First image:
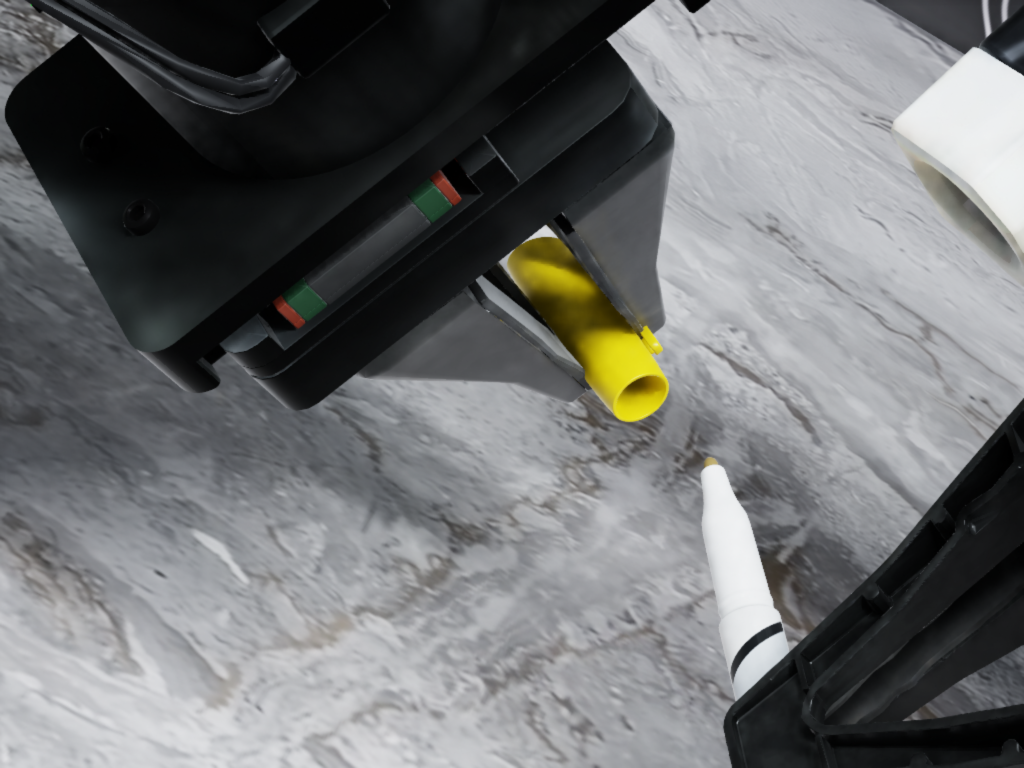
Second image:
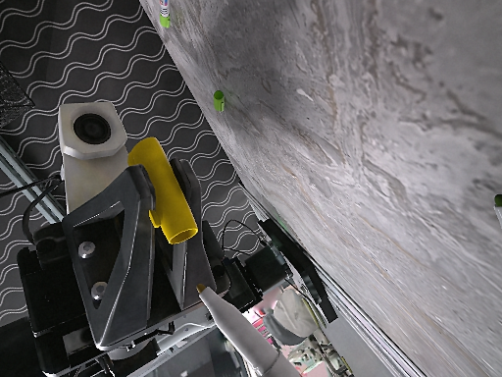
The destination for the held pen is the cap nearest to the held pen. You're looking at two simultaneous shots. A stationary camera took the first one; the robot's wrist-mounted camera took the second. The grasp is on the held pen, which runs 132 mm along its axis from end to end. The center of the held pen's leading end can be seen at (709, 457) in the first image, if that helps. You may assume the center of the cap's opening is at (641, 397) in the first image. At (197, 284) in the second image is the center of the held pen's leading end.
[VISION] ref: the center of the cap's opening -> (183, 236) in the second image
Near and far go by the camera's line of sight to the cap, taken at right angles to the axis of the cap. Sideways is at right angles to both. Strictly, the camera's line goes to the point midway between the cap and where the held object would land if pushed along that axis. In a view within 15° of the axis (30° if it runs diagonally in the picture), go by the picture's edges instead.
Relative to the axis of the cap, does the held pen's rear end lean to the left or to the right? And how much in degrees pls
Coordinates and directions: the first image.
Left, 19°
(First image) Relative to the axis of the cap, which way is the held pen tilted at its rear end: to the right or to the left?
Left
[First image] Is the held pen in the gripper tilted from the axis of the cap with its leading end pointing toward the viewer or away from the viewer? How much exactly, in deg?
Toward, 1°
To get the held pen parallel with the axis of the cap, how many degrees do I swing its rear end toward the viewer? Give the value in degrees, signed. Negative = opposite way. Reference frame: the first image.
1
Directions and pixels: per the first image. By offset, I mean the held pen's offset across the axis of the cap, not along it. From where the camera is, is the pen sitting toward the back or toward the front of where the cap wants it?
back
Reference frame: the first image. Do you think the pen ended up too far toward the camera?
No
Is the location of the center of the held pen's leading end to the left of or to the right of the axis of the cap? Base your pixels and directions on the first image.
Right
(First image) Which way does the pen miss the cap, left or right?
right
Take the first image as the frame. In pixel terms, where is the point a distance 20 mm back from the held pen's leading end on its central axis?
(733, 557)
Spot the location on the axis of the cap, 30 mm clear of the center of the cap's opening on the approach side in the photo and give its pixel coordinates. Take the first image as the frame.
(726, 513)
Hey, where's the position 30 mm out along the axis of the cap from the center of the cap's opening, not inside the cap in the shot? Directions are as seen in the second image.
(220, 318)
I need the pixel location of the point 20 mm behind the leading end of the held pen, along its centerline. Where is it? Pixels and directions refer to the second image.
(240, 332)
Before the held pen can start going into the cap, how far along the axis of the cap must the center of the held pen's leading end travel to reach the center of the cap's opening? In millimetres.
18 mm
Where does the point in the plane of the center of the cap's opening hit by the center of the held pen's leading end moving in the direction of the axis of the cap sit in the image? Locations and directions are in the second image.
(176, 236)
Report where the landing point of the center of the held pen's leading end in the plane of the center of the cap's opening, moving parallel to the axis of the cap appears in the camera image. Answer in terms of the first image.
(659, 391)
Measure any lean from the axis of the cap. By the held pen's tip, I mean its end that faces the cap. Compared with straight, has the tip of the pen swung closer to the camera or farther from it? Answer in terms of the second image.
closer
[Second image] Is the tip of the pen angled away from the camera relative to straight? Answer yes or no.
no
